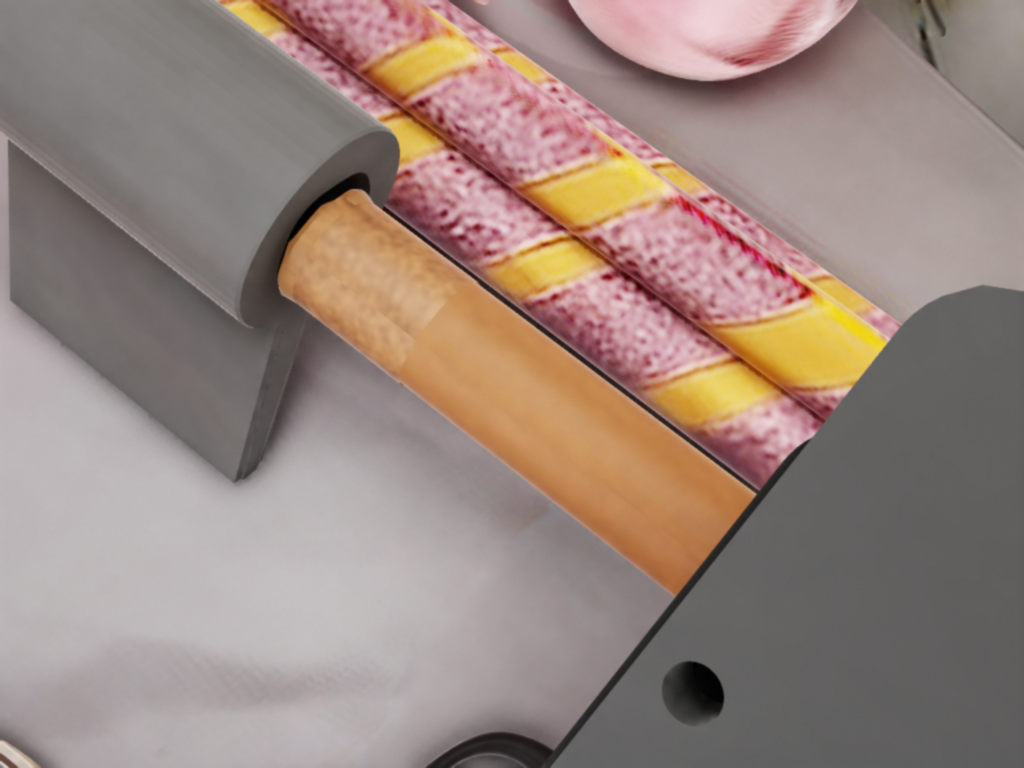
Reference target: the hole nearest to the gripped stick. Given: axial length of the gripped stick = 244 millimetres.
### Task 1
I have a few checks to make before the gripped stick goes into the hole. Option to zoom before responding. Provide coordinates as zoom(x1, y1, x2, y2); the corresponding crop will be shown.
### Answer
zoom(200, 10, 770, 580)
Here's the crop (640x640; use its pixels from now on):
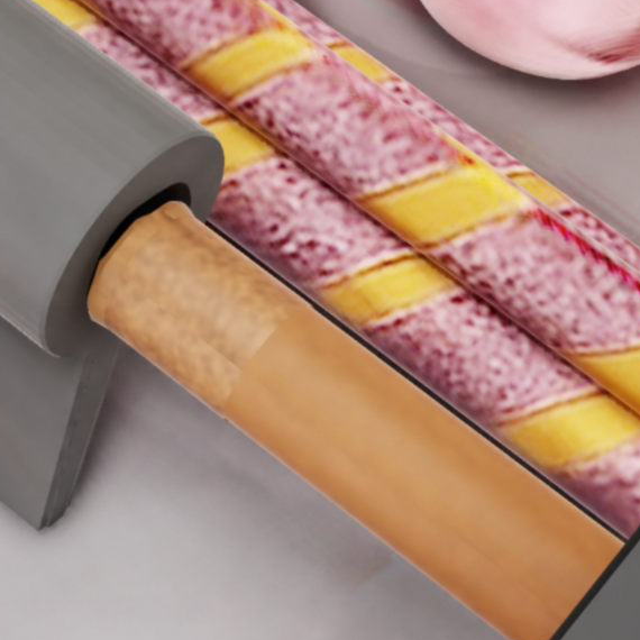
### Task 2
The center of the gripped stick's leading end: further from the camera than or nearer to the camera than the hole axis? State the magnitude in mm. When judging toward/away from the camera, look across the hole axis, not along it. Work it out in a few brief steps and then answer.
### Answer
Leading end at (131, 257), hole at (138, 249)
Gap along the axis ≈ 0.6 mm
Pushed straight in, it lands at (127, 254)
Its miss has a component of 4.8 px nearer to the camera
Scale that way ≈ 2.72 px/mm
Offset = 4.8 / 2.72 = 1.8 mm
Answer: Nearer, 1.8 mm
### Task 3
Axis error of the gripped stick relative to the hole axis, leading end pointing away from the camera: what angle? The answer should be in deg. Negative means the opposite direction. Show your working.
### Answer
If it were straight, the gripped stick would be seen about 70° from end-on
It's seen about 69° from end-on
Its tail end leans 70 - 69 = 1° nearer to the camera, so its leading end points further from the camera
Answer: +1
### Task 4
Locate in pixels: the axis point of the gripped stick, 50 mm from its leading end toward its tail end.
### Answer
(441, 495)
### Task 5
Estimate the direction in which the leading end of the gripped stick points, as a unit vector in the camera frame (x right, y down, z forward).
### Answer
[-0.78, -0.60, 0.17]
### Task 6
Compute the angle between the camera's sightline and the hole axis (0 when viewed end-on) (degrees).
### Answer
70 degrees
